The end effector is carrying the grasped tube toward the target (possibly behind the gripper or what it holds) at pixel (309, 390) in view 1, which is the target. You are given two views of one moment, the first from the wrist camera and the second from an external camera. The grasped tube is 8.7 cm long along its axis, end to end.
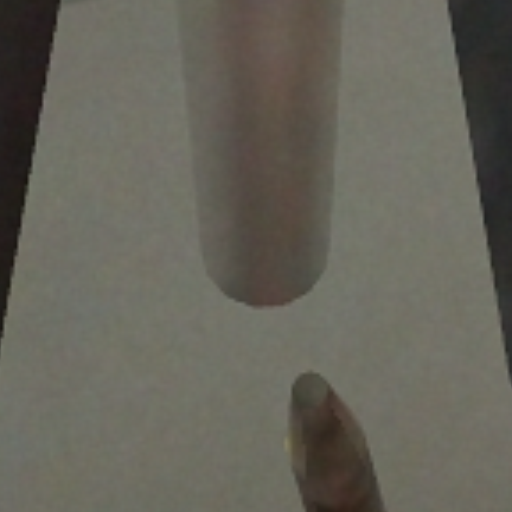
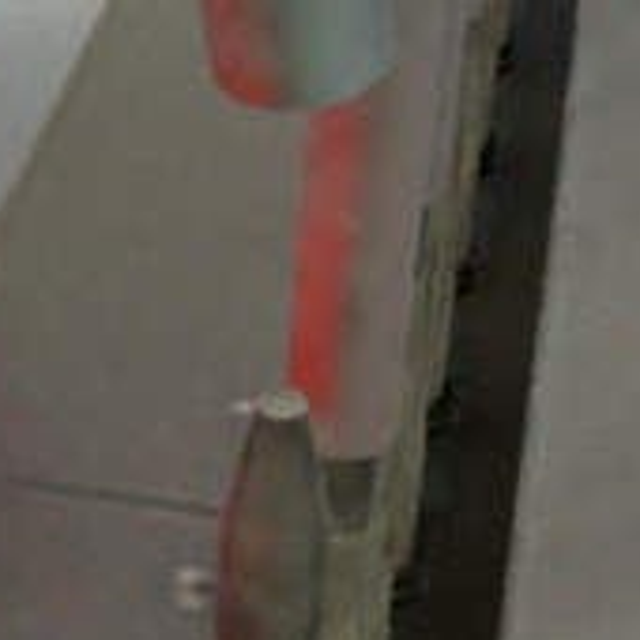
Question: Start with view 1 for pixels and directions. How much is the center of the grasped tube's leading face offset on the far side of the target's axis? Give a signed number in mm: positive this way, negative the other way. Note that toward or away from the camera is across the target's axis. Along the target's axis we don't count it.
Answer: 0.0
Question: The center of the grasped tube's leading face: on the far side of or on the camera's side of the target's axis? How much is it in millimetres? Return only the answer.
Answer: 0.0 mm
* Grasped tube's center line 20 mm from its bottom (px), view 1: (263,143)
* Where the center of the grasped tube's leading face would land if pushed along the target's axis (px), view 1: (309,390)
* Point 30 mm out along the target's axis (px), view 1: (262,230)
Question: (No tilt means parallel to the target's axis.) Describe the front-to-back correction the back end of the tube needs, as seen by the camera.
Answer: Leaning away from the camera
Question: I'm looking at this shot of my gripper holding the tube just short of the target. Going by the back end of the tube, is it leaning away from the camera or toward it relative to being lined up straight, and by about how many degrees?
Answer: Toward the camera, 11°
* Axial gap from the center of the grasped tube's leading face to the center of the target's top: 28.0 mm
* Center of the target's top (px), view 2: (281,402)
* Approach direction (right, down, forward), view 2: [-0.12, 0.71, 0.69]
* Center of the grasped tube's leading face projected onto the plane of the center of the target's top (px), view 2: (281,402)
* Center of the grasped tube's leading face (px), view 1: (265,243)
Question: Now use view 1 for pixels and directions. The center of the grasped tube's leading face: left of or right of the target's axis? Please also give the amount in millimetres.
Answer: 0.0 mm
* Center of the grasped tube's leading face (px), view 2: (302,56)
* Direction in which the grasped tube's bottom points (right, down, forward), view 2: [0.07, 0.63, 0.77]
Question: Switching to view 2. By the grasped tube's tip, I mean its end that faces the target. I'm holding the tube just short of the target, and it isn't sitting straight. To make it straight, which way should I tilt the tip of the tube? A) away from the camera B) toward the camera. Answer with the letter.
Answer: B
